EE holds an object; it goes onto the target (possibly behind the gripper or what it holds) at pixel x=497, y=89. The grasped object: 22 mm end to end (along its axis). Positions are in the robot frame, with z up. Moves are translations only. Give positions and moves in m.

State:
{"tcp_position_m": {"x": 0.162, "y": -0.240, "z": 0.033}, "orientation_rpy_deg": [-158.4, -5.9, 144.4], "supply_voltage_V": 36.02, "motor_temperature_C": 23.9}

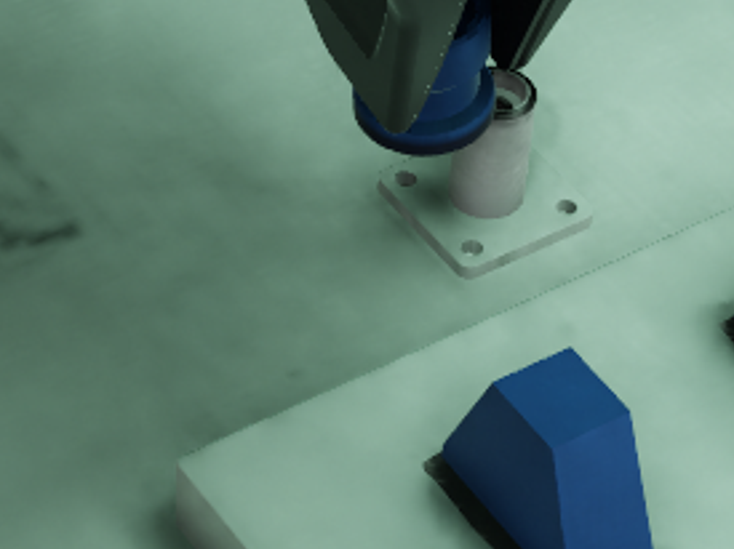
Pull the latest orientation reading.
[-158.4, -5.9, 144.4]
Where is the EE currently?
{"x": 0.162, "y": -0.240, "z": 0.033}
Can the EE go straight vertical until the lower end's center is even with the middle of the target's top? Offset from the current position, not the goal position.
{"x": 0.000, "y": 0.000, "z": -0.003}
